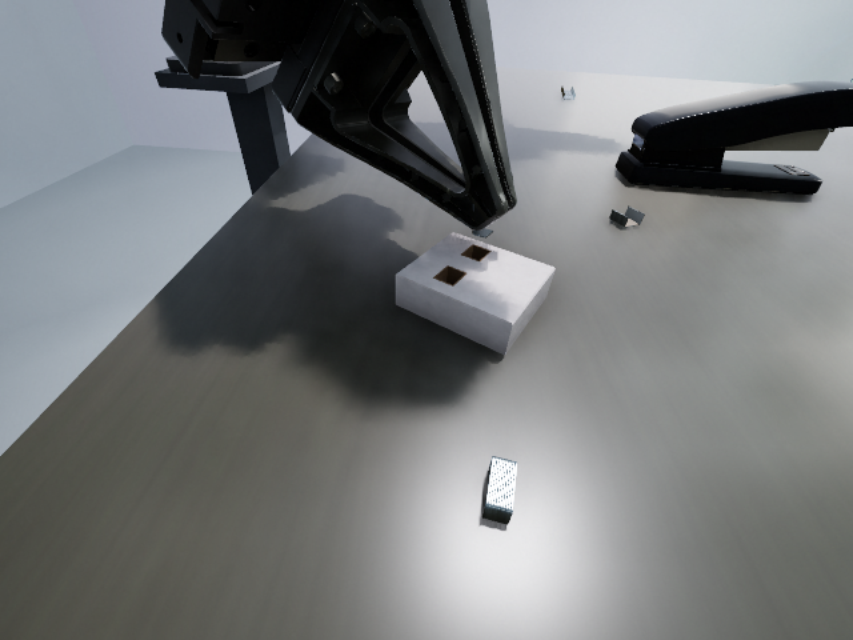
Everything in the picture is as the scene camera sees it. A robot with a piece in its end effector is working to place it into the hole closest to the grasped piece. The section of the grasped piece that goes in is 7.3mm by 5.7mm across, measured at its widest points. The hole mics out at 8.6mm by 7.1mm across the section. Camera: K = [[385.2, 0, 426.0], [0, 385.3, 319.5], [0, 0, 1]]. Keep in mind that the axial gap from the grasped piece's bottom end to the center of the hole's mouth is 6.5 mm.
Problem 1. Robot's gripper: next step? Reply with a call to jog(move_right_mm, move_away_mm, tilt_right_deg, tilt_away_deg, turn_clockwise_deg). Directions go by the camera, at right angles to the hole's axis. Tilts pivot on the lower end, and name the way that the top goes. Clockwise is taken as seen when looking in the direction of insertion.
jog(-1.3, -3.1, 4, -6, 2)
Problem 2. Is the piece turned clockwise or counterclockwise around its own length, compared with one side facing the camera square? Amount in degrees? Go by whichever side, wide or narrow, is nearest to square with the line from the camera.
Can't tell exactly from this view: somewhere between 47° clockwise and 15° clockwise. I'd look again from closer, or from another side.
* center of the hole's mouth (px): (476, 252)
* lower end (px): (482, 233)
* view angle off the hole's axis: 60°
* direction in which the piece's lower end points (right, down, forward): [-0.01, 0.83, 0.56]
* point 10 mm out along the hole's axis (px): (479, 228)
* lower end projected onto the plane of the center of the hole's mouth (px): (480, 249)
